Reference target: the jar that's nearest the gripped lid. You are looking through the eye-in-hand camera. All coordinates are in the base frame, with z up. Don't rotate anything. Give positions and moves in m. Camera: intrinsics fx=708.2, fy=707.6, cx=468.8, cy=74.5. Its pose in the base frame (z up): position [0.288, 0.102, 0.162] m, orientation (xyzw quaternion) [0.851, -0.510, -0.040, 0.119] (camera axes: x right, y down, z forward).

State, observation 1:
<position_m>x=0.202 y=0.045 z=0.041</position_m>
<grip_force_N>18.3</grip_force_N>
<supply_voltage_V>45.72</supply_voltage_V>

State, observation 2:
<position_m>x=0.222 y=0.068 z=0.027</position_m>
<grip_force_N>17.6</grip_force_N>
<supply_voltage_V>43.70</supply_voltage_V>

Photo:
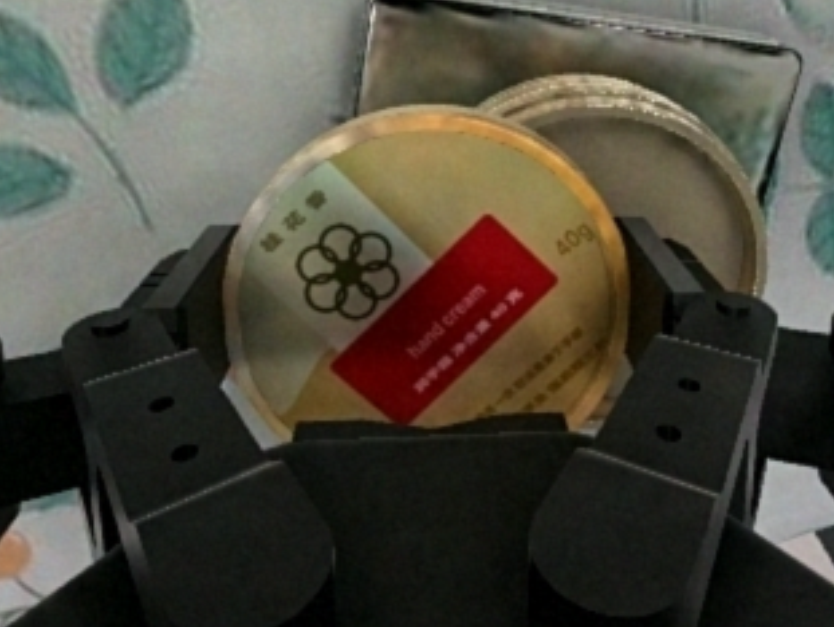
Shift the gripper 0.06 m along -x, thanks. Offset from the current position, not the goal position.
x=-0.060 y=0.000 z=0.000
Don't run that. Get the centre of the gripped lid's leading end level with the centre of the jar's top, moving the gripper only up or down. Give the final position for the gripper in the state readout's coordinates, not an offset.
x=0.222 y=0.068 z=0.024
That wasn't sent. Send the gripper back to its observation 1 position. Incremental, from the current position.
x=-0.020 y=-0.023 z=0.014
